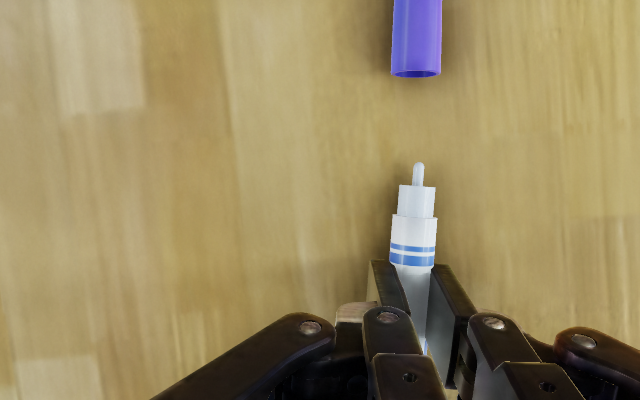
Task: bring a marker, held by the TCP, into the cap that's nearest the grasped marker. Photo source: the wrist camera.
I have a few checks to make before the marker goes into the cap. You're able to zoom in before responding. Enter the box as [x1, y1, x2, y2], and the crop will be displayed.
[300, 0, 630, 330]
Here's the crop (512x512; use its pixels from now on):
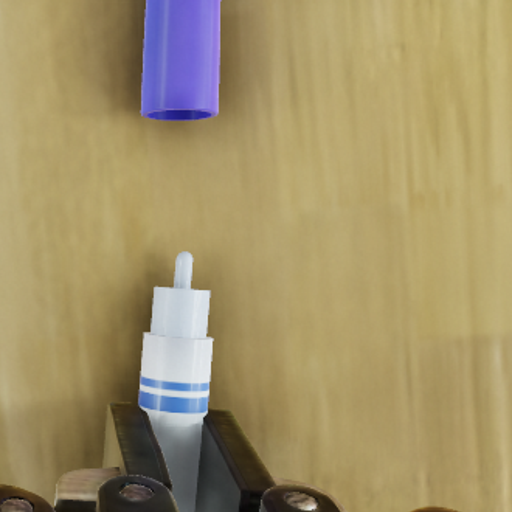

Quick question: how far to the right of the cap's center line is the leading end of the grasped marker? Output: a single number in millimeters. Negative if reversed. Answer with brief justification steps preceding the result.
Leading end at [185, 251], cap at [179, 115]
Gap along the axis ≈ 26.9 mm
Pushed straight in, it lands at [189, 117]
Its miss has a component of 11.0 px right
Scale that way ≈ 5.08 px/mm
Offset = 11.0 / 5.08 = 2.2 mm
Answer: +2.2

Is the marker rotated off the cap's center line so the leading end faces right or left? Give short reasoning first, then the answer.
Leading end at [185, 251]
30 mm back along its center line: [173, 396]
If it were straight, that would be at [180, 395]
The difference has a component of 6.4 px left
At about 4.9 px/mm, that's 6.4 / 4.9 = 1.3 mm
Its tail end leans asin(1.3 / 30) = 2° that way, so its leading end points right
Answer: right
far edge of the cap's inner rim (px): [179, 120]
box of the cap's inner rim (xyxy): [146, 109, 211, 120]
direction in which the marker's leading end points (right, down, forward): [0.07, -1.00, -0.05]
